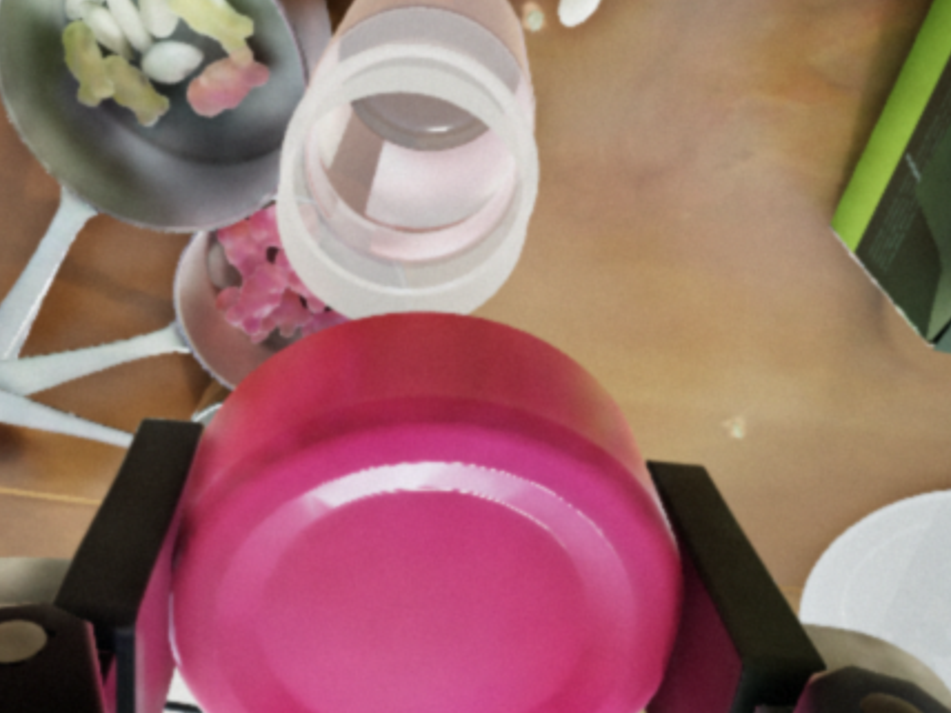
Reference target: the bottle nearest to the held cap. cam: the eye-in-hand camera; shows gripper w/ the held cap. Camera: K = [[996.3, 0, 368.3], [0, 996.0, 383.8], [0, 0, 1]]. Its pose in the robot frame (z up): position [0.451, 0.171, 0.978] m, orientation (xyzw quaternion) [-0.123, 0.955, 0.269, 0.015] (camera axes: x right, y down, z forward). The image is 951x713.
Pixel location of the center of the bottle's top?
(407, 183)
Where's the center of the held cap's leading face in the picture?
(416, 518)
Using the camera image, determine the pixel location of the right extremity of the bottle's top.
(531, 199)
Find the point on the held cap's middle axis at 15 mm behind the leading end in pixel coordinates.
(421, 603)
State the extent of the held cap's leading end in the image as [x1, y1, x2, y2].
[190, 309, 644, 686]
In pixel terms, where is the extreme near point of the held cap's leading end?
(446, 310)
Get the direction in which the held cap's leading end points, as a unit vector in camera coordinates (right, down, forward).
[0.01, -0.47, 0.88]
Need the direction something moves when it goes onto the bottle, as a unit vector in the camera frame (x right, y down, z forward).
[0.10, -0.51, 0.85]
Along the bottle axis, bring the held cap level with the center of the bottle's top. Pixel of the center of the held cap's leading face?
(442, 215)
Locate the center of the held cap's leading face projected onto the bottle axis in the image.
(354, 470)
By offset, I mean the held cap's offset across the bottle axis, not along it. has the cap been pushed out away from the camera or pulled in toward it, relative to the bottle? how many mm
pushed out away from the camera, 6 mm
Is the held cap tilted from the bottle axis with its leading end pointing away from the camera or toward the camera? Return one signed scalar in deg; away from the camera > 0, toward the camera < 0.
3
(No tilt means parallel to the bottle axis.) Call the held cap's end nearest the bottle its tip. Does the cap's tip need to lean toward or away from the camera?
It needs to lean toward the camera.
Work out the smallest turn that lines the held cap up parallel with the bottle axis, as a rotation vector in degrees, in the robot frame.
[-4, 4, 0]
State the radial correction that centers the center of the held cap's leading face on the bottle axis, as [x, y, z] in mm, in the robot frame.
[8.5, -4.5, 0.0]
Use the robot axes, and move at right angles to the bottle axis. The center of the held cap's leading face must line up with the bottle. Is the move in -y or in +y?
-y
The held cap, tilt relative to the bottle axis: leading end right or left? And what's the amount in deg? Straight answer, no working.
5° left
